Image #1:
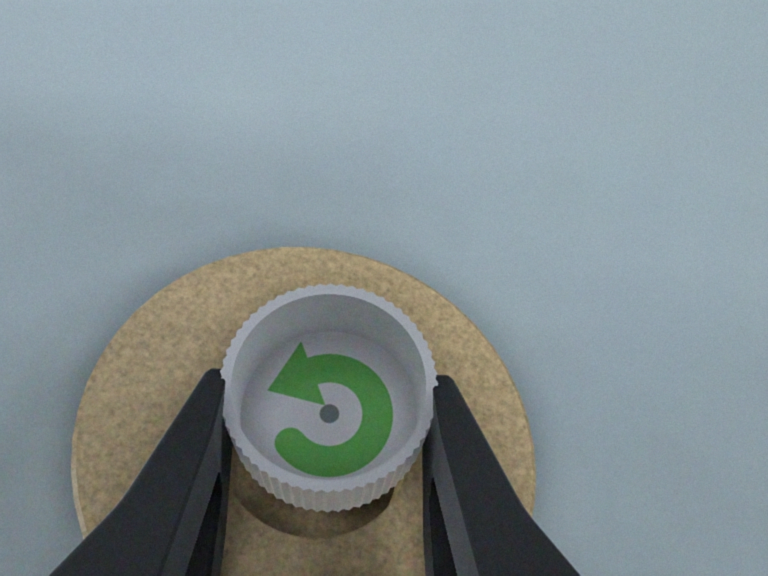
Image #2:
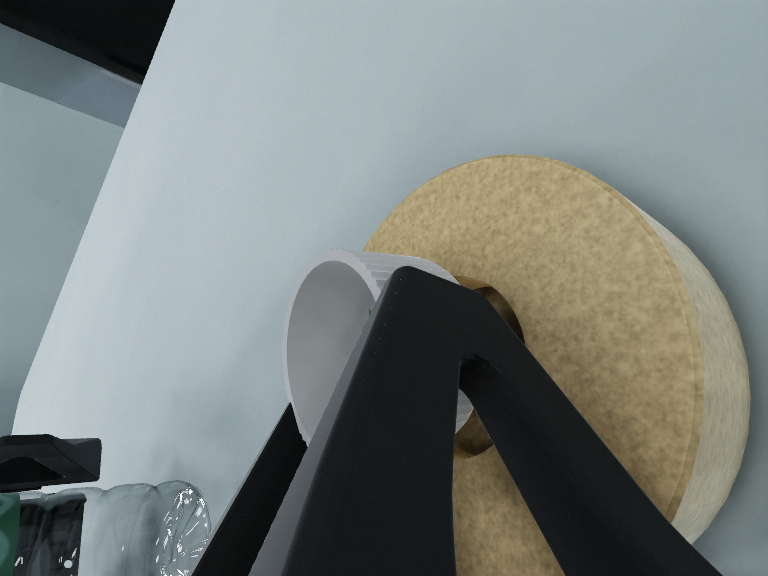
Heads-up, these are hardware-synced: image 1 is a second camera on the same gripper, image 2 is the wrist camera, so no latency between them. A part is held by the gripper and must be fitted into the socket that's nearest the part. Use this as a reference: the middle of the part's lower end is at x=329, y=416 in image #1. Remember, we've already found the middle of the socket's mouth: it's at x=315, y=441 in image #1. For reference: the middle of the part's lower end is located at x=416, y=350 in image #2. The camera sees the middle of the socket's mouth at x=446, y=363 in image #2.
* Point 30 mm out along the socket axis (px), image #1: x=343, y=365
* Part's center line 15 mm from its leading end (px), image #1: x=329, y=387
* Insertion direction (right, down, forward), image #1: [-0.20, 0.50, 0.85]
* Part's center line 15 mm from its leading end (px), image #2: x=340, y=355
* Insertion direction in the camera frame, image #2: [0.75, 0.19, 0.63]
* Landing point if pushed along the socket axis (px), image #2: x=448, y=354
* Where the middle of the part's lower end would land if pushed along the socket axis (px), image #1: x=322, y=435
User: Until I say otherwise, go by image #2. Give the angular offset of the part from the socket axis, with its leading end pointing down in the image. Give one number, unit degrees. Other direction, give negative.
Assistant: -9
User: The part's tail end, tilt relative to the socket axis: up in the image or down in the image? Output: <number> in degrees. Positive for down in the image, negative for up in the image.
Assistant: 9
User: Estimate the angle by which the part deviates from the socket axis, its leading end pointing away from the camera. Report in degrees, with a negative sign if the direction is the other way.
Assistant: -3
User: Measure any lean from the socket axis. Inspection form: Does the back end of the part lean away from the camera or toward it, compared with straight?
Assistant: The back end leans 3° away from the camera.
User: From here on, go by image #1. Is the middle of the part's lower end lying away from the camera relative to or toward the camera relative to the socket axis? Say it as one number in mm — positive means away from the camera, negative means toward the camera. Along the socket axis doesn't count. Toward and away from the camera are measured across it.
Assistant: 1.5
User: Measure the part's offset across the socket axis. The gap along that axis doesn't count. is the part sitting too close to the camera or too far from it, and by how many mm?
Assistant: too far from the camera, 1.5 mm
